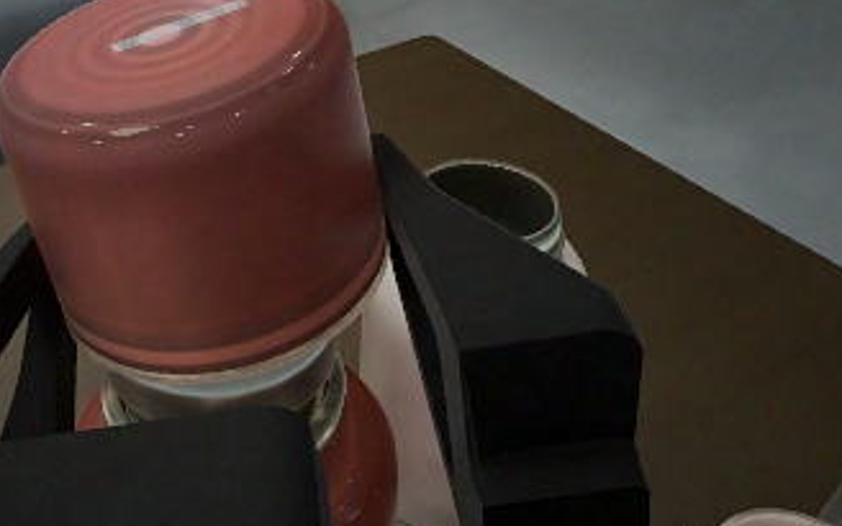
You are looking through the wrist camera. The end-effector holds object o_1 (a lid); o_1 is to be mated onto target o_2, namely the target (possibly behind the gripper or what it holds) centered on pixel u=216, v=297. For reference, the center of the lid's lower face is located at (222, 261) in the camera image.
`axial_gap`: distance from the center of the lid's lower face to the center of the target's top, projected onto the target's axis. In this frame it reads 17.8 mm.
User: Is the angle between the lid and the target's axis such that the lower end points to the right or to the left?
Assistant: Right

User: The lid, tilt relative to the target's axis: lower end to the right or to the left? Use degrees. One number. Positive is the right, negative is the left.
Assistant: 9

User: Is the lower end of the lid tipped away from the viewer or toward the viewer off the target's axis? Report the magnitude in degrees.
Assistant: Toward, 1°

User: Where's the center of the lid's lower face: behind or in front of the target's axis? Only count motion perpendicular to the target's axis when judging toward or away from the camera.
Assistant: In front

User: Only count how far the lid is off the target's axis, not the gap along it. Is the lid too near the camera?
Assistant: Yes
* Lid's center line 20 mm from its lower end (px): (199, 176)
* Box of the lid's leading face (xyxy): [63, 166, 389, 384]
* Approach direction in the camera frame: [0.06, 0.84, 0.54]
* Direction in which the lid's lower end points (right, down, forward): [0.22, 0.83, 0.52]
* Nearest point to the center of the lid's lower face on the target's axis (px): (211, 230)
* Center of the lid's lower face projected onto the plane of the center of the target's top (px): (227, 329)
